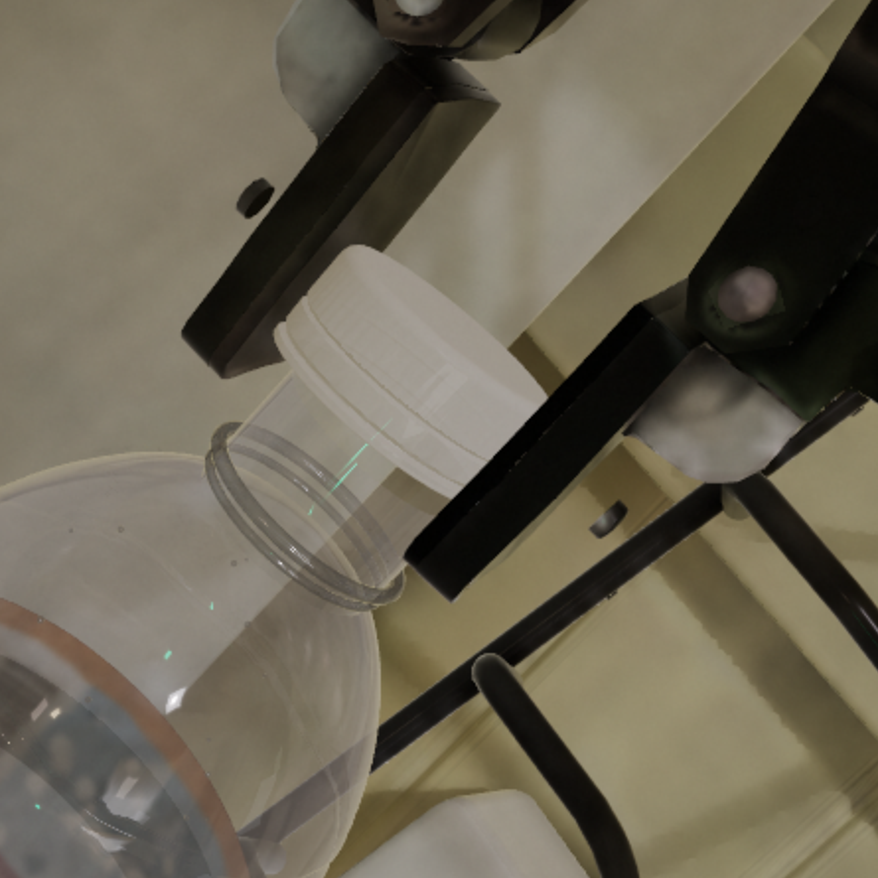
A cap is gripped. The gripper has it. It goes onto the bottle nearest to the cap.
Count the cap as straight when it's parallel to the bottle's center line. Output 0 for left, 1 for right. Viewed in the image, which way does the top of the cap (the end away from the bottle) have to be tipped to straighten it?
1

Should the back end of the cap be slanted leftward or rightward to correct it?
It should be slanted rightward.

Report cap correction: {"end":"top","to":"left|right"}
{"end":"top","to":"right"}

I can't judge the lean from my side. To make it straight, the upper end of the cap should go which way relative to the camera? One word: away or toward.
toward

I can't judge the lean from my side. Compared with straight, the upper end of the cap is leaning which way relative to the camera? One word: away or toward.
away

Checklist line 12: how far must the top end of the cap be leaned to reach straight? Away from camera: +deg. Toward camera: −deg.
-3°

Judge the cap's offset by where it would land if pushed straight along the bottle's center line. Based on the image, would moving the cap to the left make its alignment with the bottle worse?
Yes

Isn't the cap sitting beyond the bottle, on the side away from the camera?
No

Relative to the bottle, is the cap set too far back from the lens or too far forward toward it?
Too far forward toward the lens, 12 mm.

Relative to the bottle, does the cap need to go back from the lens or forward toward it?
Back from the lens, 12 mm.
